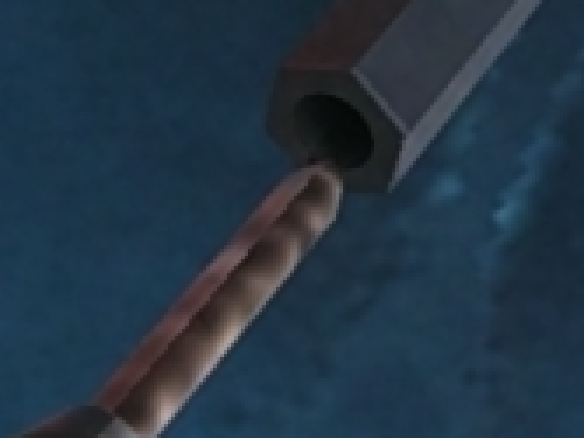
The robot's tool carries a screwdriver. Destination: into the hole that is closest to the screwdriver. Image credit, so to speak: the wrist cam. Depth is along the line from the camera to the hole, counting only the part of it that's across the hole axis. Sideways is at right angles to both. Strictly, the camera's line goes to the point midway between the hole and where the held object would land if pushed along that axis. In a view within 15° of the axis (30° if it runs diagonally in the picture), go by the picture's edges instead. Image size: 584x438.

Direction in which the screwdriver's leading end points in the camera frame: [0.39, -0.57, 0.73]
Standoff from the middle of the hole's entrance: 3.5 mm
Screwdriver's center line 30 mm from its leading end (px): (133, 408)
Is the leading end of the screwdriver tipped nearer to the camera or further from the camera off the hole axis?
Further
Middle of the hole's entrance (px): (332, 131)
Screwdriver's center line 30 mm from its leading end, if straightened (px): (115, 433)
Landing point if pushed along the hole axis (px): (353, 144)
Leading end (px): (331, 171)
